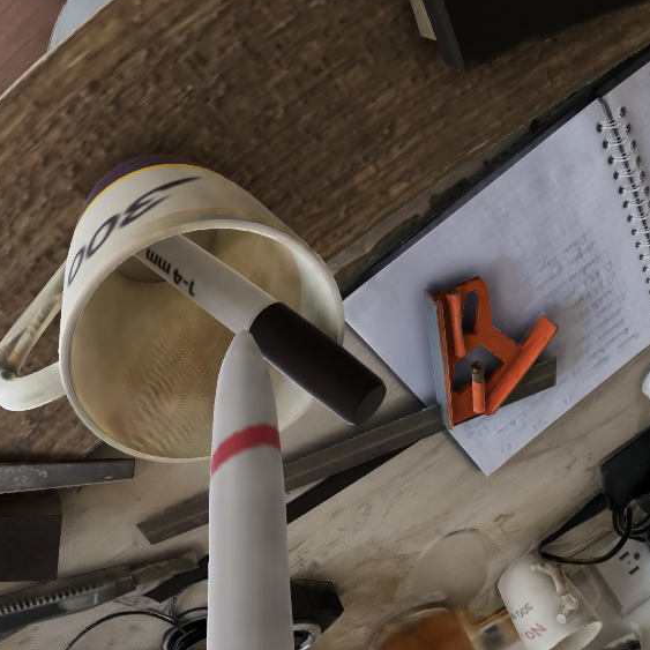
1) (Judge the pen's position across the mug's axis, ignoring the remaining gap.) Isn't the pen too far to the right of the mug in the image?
Yes
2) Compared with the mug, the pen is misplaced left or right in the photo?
Right
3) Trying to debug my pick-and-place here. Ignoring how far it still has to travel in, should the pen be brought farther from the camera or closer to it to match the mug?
Farther
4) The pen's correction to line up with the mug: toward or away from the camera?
Away
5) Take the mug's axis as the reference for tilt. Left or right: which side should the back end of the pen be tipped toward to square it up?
Right
